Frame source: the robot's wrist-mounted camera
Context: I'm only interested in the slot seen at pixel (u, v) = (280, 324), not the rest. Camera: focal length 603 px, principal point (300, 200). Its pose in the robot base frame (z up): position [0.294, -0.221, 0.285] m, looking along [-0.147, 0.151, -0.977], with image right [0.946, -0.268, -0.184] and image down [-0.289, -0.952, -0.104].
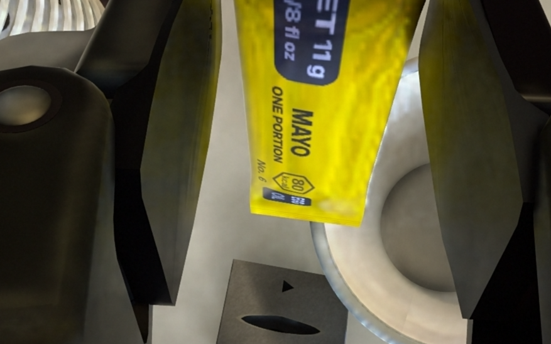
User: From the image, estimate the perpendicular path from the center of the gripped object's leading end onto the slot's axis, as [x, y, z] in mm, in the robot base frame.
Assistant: [1.2, -5.3, 1.2]

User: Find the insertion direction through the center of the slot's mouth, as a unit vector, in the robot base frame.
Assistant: [-0.40, -0.29, -0.87]

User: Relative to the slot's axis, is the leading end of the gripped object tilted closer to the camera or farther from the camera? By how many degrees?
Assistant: 6.4 deg farther

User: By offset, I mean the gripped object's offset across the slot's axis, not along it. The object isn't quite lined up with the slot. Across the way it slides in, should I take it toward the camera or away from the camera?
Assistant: toward

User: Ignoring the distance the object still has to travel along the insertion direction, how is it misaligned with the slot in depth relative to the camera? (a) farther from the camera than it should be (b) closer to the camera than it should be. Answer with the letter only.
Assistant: a

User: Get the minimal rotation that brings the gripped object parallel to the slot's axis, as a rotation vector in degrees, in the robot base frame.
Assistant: [-3, 7, -1]

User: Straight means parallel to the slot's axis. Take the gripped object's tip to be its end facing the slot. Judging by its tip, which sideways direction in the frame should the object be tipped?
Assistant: Left

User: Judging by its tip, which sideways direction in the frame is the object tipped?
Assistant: Right

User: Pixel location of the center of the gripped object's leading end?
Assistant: (305, 219)

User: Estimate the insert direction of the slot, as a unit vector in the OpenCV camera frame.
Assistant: [-0.14, 0.48, 0.87]

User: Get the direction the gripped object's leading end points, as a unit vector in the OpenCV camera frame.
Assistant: [-0.03, 0.41, 0.91]

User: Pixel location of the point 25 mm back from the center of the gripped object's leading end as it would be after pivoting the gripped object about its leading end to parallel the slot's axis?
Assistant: (321, 170)
